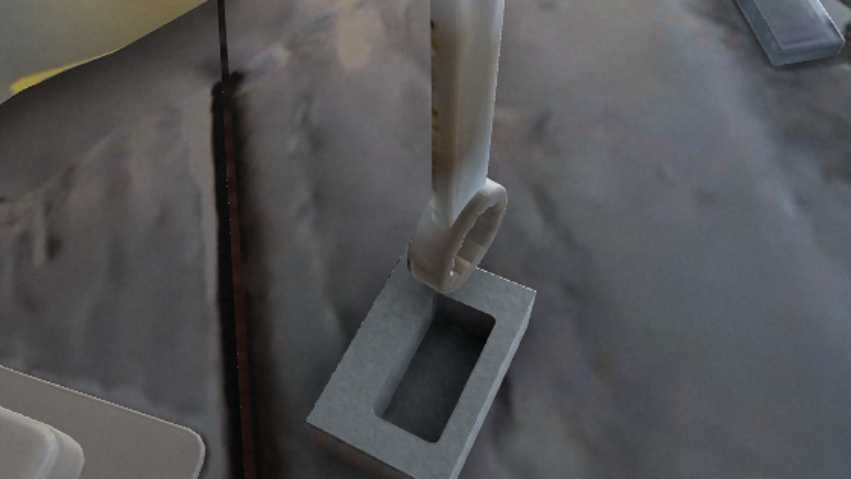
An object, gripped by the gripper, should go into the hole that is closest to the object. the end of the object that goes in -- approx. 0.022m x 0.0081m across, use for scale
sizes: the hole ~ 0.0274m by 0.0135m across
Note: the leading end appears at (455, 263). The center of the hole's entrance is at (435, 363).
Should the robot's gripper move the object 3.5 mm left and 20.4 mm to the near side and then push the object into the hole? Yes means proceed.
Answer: No. Roll the object 9° counterclockwise, as seen from its top. Then make that move, and slide it straight in.
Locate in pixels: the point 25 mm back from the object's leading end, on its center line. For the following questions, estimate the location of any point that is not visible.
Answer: (457, 187)
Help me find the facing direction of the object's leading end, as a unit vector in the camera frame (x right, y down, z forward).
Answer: [0.10, 0.51, 0.85]
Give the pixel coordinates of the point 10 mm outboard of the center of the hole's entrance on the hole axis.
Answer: (434, 342)
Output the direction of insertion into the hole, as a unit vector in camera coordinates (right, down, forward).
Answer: [0.09, 0.50, 0.86]
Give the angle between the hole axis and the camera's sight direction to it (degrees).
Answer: 22
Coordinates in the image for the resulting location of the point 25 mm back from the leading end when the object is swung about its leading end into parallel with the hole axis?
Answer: (458, 188)
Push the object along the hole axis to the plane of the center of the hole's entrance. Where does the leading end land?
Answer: (455, 268)
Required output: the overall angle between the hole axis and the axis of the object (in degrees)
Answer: 1
